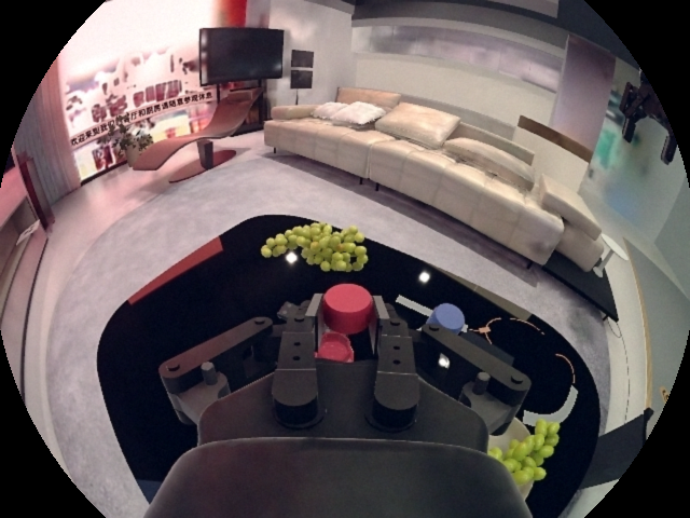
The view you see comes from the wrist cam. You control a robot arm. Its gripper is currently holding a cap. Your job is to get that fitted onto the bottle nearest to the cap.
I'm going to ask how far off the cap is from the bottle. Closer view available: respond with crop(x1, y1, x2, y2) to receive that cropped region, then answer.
crop(270, 270, 380, 380)
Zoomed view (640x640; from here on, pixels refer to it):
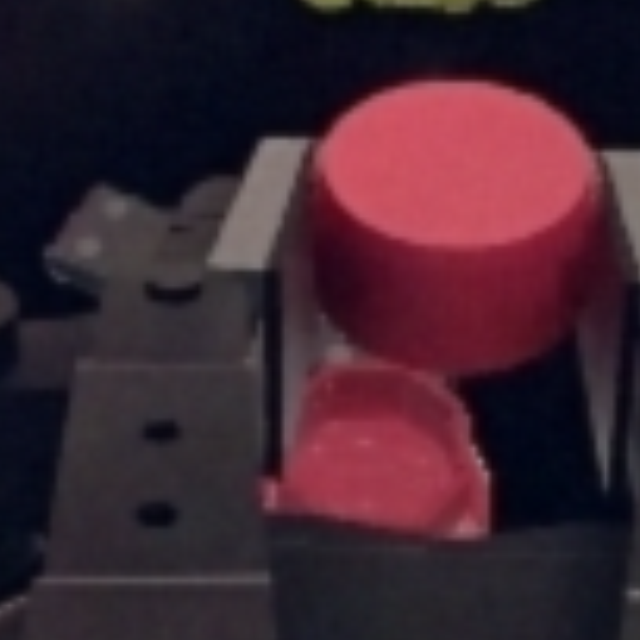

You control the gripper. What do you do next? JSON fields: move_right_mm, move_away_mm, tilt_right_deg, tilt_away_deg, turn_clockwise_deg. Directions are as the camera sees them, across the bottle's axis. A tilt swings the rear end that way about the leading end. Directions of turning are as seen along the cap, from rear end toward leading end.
{"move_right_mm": -6.6, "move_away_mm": -7.8, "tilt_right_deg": 4, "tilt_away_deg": -11, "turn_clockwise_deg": 0}
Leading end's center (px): [451, 272]
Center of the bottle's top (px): [373, 442]
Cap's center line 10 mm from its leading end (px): [454, 203]
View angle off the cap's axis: 47°
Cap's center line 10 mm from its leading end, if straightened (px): [459, 217]
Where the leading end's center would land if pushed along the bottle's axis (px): [433, 394]
